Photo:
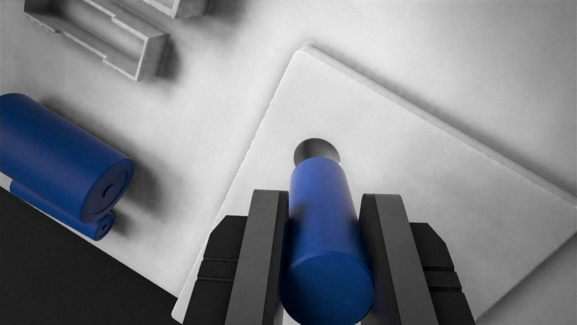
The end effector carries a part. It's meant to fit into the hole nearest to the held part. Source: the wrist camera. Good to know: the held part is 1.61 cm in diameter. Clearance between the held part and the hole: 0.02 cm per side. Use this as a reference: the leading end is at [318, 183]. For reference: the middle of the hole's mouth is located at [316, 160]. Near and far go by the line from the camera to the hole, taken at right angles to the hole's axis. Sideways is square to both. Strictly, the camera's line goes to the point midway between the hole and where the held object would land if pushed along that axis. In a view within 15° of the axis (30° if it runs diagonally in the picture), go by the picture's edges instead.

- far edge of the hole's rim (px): [306, 178]
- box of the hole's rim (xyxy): [293, 138, 340, 182]
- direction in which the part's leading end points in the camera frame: [0.04, -0.32, 0.95]
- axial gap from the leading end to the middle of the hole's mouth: 28.2 mm
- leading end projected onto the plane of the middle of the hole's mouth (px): [337, 146]

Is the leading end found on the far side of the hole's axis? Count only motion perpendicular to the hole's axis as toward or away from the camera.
no

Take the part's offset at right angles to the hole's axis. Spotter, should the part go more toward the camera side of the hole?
No

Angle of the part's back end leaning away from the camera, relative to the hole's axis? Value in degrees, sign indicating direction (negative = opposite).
-11.8
